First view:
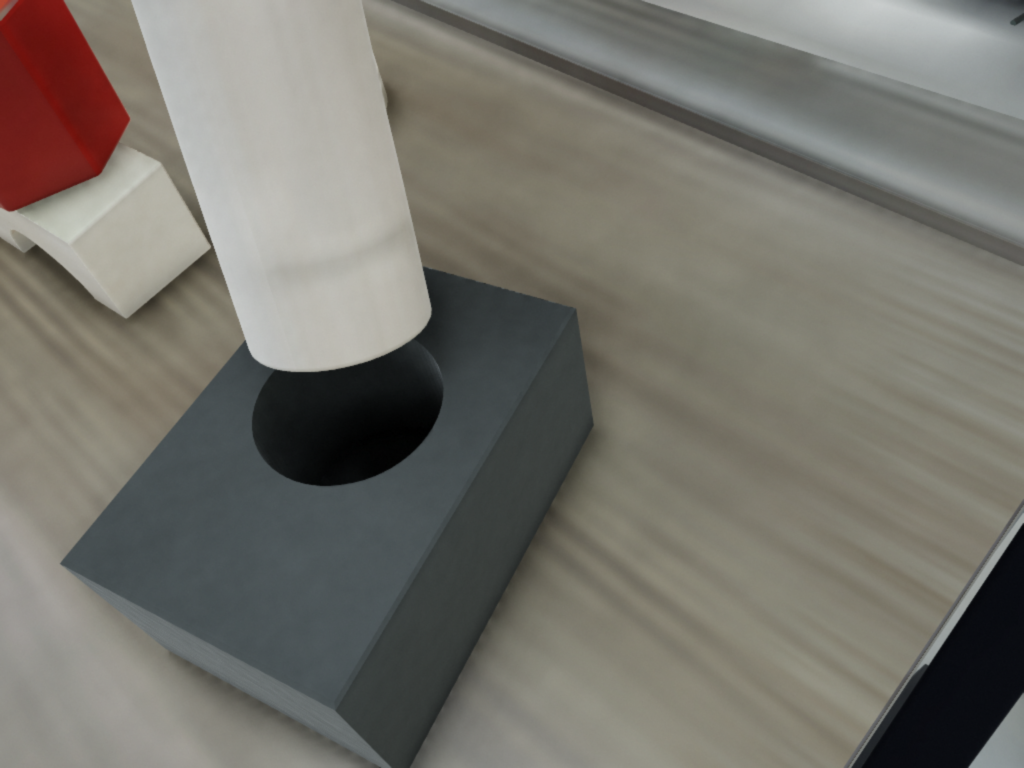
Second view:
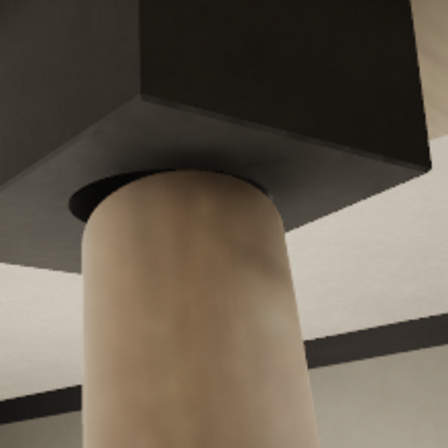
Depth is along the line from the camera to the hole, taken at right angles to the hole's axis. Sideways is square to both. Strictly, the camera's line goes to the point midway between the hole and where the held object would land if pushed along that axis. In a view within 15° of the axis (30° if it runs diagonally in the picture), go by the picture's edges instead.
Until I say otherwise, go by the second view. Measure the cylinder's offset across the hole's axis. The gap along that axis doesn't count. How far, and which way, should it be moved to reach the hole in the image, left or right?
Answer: 1.8 mm left

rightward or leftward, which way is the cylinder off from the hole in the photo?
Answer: rightward

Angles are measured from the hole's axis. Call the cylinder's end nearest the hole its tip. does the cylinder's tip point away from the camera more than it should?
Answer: yes

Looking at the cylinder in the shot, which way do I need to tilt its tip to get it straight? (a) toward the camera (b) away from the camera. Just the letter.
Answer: a

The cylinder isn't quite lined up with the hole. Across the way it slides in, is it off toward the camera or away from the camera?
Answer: toward

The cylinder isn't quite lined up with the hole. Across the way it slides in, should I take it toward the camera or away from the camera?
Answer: away

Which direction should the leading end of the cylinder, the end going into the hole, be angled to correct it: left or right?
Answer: right

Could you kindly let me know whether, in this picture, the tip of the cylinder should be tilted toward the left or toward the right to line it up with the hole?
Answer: The tip should be tilted toward the right.

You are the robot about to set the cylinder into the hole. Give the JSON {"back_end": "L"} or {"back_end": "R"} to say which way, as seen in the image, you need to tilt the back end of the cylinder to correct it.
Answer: {"back_end": "L"}
